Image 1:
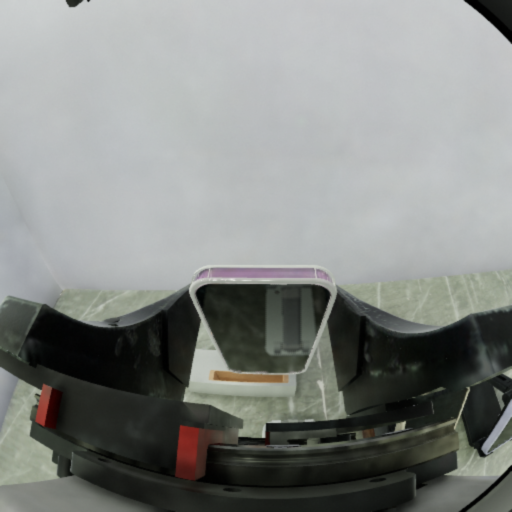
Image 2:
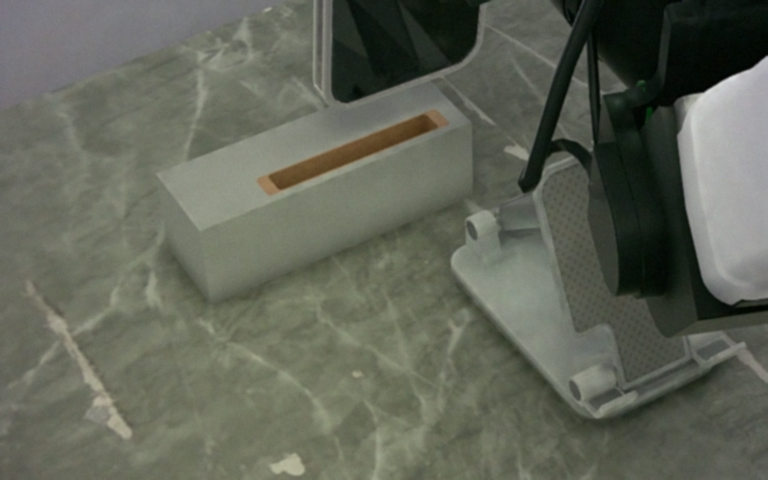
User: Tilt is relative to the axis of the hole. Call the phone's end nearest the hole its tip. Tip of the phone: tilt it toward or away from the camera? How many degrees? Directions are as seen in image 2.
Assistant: Toward, 4°
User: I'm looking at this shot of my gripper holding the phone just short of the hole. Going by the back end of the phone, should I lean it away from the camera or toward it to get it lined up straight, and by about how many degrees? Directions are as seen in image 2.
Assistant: Away from the camera, 4°
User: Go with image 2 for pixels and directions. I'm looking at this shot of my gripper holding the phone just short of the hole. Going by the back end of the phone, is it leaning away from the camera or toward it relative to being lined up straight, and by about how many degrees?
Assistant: Toward the camera, 4°
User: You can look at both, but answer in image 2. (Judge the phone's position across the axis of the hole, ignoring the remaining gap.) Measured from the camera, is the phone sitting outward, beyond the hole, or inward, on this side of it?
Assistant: Outward
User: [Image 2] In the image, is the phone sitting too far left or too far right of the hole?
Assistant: Right
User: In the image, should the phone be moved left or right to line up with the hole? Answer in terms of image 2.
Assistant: Left
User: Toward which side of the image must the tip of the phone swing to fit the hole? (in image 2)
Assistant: Right
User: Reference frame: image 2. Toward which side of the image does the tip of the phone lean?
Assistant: Left
